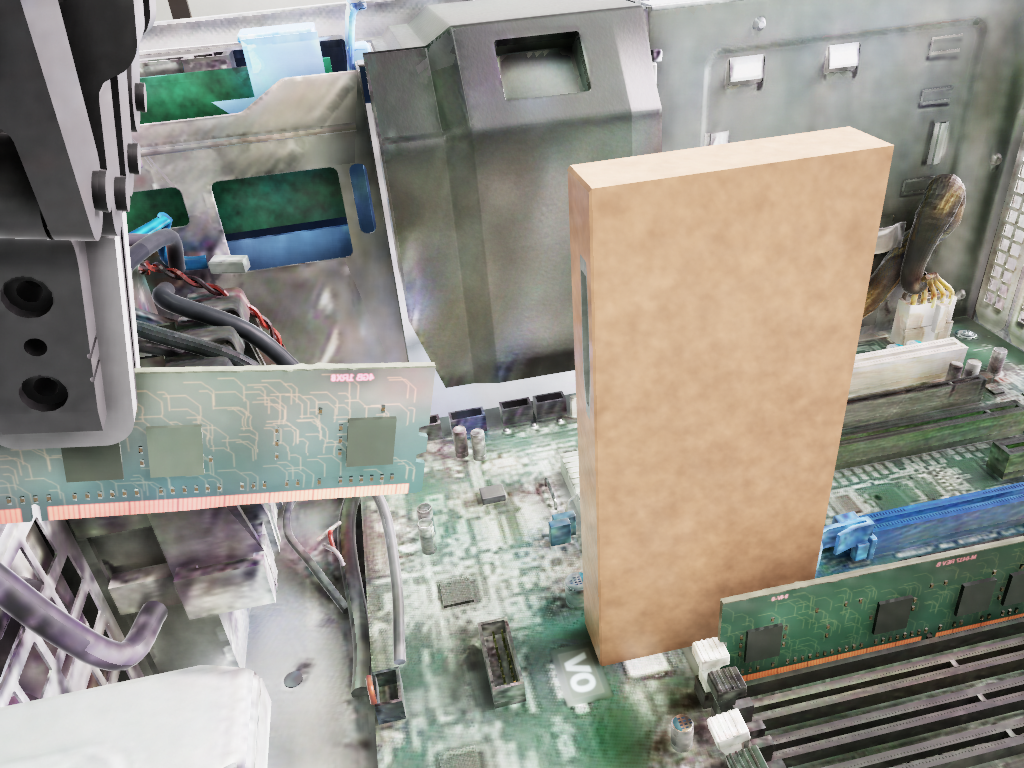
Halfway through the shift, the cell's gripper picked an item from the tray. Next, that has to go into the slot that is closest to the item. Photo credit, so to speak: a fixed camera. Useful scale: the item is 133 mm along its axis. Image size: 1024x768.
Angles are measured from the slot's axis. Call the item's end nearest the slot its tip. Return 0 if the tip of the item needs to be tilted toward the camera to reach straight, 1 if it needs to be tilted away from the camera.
0

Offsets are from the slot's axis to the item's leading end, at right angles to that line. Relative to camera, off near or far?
Near

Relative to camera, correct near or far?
Far

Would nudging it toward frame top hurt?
No

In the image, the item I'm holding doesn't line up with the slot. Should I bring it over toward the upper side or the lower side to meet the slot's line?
upper

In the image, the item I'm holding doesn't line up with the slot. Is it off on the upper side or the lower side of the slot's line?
lower

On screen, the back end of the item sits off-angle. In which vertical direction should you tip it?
Down

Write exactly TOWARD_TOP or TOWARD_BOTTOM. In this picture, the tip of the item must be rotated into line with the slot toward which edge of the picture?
TOWARD_TOP
